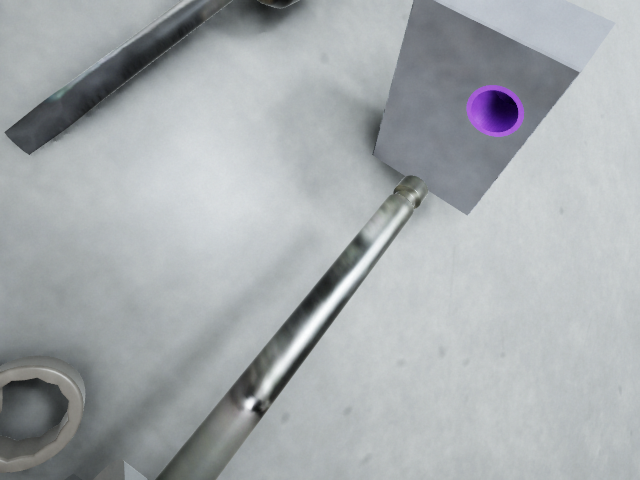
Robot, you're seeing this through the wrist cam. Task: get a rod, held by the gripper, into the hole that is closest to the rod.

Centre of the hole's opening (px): (493, 112)
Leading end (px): (414, 186)
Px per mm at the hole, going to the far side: 3.6
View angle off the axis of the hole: 39°
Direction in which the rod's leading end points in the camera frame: [0.58, -0.65, 0.49]
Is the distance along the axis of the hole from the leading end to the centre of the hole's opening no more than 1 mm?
No
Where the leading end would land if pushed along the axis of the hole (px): (449, 145)
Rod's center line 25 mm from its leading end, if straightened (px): (361, 250)
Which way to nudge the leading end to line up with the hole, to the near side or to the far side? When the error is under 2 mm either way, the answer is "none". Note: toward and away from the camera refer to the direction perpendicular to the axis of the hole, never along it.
Near side
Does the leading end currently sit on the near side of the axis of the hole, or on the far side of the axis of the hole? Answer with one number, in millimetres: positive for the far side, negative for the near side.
17.2
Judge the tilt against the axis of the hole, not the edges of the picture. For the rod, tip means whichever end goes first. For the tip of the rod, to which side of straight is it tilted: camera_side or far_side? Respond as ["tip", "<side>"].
["tip", "far_side"]
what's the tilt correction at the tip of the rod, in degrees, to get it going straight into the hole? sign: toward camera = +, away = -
+6°
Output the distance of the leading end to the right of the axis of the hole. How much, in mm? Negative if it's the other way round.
-3.3
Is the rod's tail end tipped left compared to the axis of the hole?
No
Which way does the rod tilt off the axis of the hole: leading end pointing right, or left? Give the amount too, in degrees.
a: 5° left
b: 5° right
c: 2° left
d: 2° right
c
